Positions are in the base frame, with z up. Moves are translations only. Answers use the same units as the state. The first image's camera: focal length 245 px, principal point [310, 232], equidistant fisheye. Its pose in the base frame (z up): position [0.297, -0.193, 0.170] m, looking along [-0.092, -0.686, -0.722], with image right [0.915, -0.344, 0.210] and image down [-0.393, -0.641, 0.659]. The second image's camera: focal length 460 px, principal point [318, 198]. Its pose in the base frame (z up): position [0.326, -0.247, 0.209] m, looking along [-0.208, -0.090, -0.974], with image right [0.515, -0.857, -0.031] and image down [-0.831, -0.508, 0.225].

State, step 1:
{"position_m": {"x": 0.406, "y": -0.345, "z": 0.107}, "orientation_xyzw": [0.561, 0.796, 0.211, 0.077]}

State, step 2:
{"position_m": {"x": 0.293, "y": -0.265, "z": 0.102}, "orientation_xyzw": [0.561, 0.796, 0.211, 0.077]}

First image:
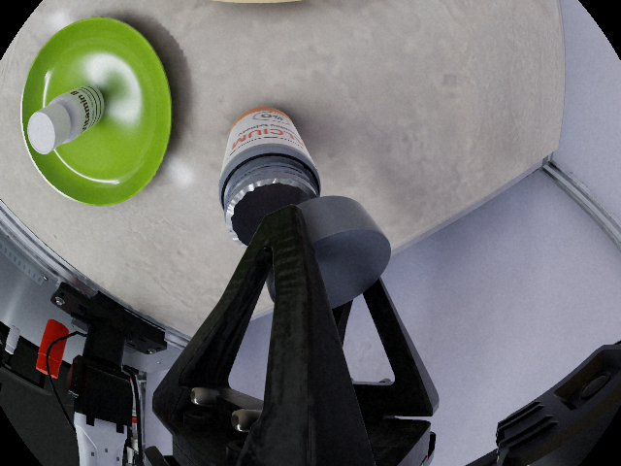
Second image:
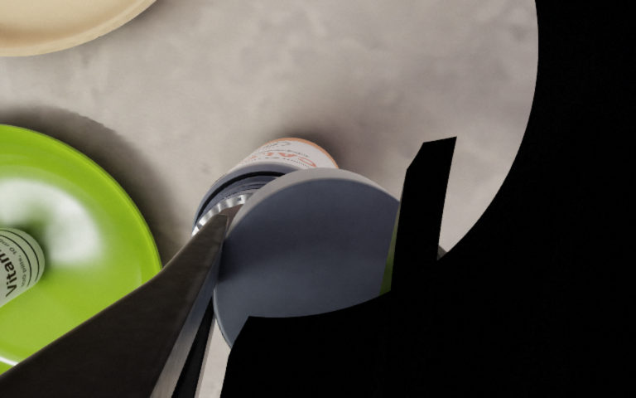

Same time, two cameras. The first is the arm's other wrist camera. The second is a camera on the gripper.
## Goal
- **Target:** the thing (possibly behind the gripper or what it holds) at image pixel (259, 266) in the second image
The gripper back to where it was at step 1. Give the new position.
{"x": 0.406, "y": -0.345, "z": 0.107}

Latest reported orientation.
[0.561, 0.796, 0.211, 0.077]

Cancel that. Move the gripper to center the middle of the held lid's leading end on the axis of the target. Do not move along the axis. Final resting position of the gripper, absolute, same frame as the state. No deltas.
{"x": 0.280, "y": -0.253, "z": 0.102}

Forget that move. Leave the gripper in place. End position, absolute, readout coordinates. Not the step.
{"x": 0.293, "y": -0.265, "z": 0.102}
